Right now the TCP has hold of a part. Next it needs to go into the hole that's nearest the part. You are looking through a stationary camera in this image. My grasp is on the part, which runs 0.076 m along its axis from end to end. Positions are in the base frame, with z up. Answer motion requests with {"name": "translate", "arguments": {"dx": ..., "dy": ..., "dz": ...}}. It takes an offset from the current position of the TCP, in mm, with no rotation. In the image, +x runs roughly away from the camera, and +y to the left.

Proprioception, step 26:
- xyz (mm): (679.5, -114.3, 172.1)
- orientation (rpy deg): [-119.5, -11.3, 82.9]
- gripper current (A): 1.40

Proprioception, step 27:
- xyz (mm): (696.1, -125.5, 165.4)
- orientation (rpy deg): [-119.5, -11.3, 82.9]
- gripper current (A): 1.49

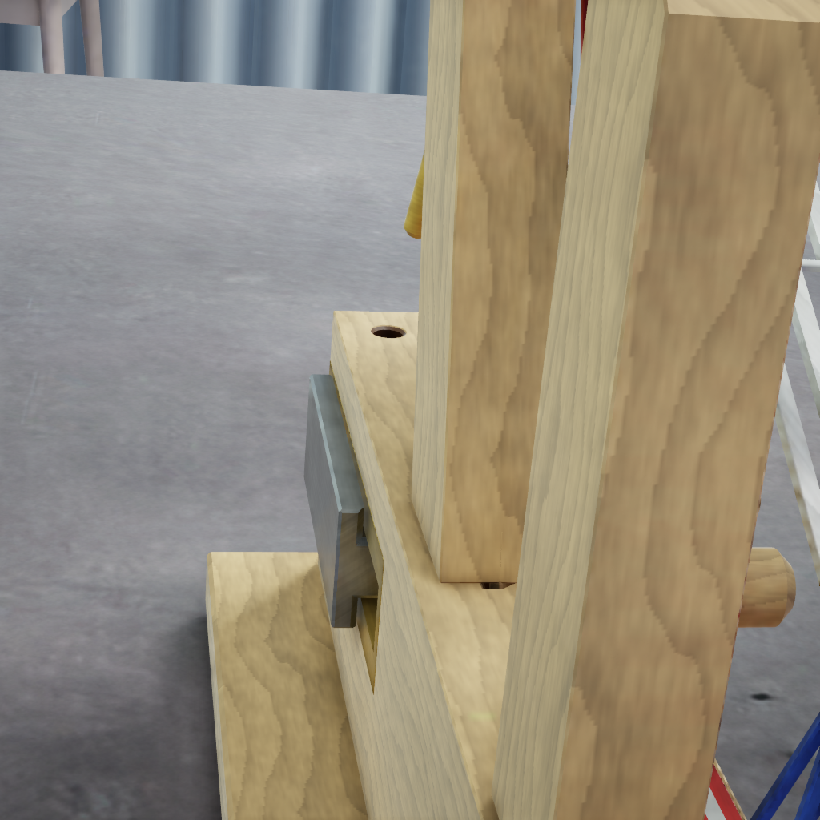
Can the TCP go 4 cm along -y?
{"name": "translate", "arguments": {"dx": 0.0, "dy": -40.0, "dz": 0.0}}
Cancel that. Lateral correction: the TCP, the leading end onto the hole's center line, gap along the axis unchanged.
{"name": "translate", "arguments": {"dx": -2.2, "dy": 4.2, "dz": 0.0}}
